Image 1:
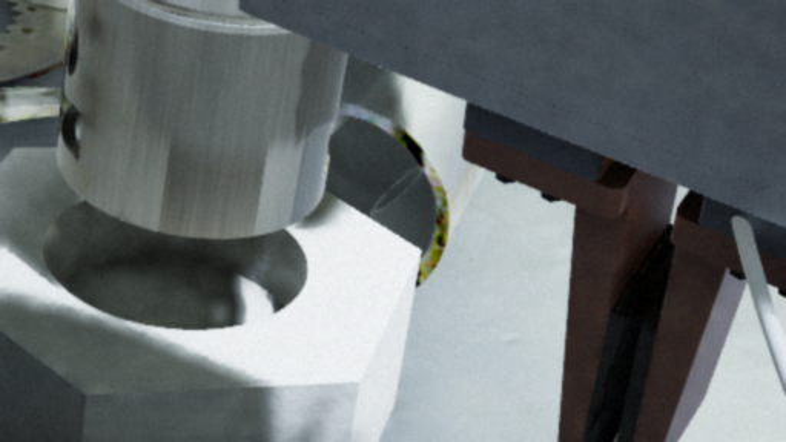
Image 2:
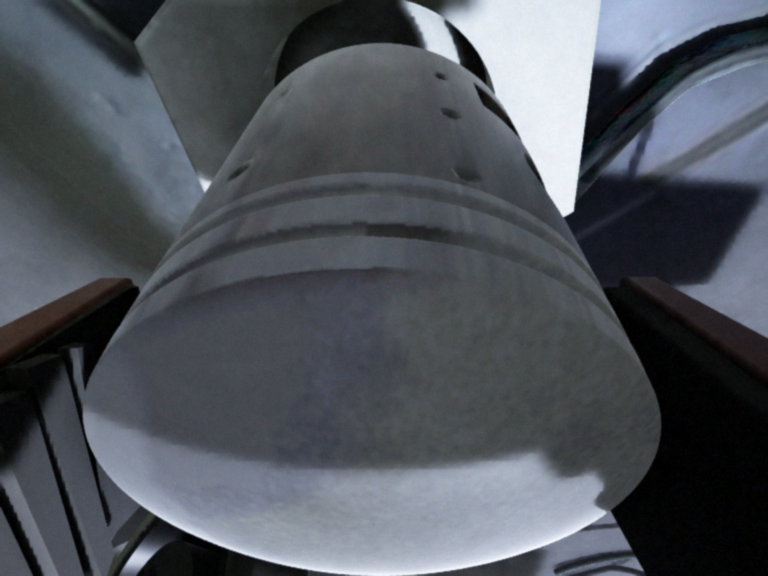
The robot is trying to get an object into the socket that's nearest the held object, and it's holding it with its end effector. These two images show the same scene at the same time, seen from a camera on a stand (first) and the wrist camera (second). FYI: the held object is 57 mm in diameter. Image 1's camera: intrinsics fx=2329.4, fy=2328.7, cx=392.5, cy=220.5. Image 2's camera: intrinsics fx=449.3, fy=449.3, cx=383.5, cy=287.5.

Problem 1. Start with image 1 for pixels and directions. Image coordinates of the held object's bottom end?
[191, 167]
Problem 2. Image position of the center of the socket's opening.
[176, 255]
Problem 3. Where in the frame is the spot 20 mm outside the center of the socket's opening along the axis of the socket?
[185, 176]
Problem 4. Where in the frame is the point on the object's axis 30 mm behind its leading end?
[209, 42]
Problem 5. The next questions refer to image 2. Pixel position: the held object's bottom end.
[382, 195]
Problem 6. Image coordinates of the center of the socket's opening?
[376, 136]
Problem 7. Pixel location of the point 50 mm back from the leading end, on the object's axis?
[374, 398]
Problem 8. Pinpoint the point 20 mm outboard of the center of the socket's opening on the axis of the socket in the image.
[372, 175]
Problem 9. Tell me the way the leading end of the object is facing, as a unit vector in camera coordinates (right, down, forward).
[0.02, -0.65, 0.76]
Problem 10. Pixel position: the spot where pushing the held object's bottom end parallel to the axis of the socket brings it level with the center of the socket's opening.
[386, 146]
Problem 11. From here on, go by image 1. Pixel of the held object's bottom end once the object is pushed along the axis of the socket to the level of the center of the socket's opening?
[180, 263]
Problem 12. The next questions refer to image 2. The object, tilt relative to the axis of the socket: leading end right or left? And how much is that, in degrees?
left, 1 degree
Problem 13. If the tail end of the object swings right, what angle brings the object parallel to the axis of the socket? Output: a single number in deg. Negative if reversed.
-1
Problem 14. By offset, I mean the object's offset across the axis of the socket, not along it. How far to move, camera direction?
2.2 mm toward the camera.
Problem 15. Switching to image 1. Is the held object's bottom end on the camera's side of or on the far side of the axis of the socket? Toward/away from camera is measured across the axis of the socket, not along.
camera's side
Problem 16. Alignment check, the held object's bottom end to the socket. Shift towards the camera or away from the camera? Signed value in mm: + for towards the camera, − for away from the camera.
-3.2
